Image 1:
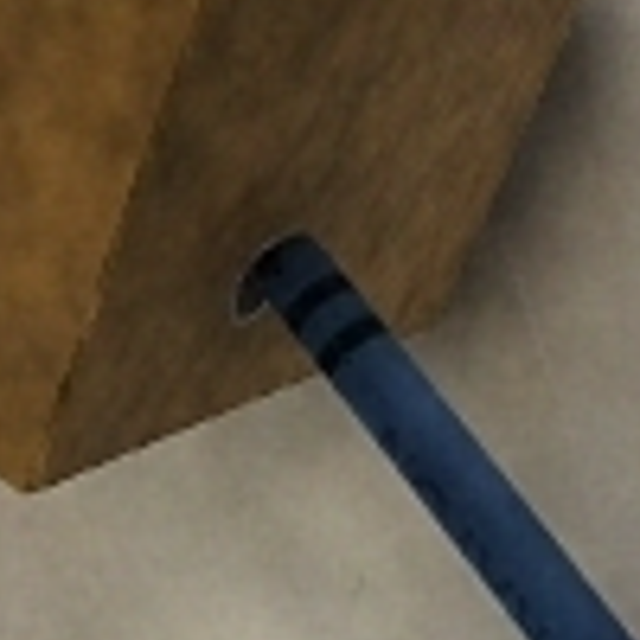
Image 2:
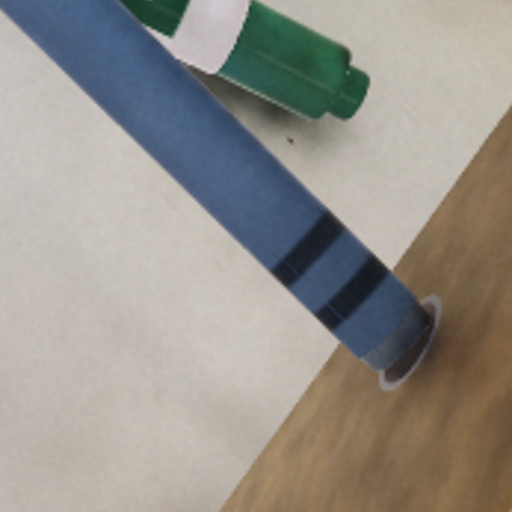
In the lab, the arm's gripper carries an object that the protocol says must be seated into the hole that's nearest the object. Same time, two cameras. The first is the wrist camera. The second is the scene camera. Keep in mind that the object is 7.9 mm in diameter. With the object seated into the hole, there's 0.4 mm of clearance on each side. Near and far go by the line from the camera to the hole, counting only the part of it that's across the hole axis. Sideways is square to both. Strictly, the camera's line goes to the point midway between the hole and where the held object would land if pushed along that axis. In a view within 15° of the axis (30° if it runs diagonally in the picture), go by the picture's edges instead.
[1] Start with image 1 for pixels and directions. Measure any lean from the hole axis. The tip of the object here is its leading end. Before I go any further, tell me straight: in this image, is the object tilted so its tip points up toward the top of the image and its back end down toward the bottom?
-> Yes
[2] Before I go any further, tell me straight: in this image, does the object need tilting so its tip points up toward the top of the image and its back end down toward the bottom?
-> No
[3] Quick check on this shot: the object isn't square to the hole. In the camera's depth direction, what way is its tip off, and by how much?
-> Away from the camera, 4.1°
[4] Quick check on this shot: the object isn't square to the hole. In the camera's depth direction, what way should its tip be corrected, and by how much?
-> Toward the camera, 4.1°
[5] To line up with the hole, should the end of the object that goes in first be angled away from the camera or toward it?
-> toward
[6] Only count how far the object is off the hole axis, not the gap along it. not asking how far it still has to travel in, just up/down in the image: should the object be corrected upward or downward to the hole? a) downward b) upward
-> a
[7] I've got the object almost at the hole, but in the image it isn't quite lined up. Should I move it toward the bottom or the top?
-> bottom
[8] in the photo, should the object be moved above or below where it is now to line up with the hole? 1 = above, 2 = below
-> 2
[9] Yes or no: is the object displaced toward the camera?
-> Yes
